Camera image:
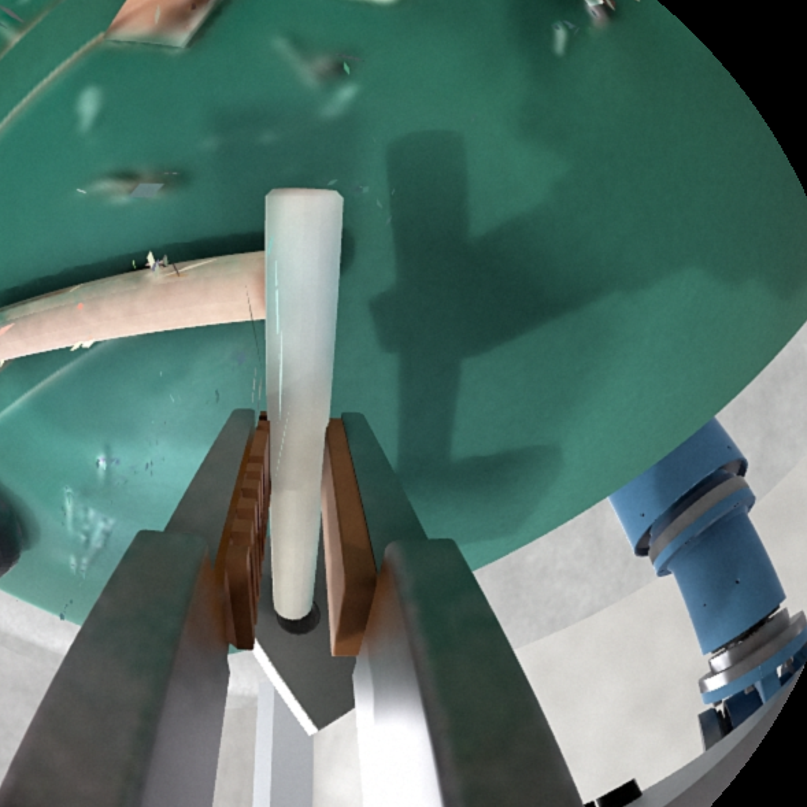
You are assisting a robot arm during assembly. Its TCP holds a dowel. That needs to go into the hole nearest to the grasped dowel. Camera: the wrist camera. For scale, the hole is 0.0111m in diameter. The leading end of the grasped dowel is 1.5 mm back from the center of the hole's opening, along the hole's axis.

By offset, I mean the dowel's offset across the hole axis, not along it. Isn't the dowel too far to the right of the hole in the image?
No
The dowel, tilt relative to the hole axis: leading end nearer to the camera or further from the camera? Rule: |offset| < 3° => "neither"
Nearer
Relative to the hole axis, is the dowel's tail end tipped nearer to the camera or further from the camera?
Further
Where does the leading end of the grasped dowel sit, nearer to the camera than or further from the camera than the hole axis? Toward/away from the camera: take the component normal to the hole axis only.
Further
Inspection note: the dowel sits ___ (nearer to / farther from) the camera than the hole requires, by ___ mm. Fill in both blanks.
Farther from, 2.4 mm
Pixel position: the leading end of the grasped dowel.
(292, 604)
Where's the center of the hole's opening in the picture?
(298, 614)
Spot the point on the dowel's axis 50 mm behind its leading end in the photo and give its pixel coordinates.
(296, 466)
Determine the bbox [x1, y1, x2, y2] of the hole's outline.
[278, 596, 318, 633]
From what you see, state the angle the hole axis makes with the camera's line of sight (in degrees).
19°
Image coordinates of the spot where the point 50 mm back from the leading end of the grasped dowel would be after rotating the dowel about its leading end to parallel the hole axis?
(296, 500)
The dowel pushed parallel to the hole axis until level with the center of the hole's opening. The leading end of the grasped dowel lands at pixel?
(292, 606)
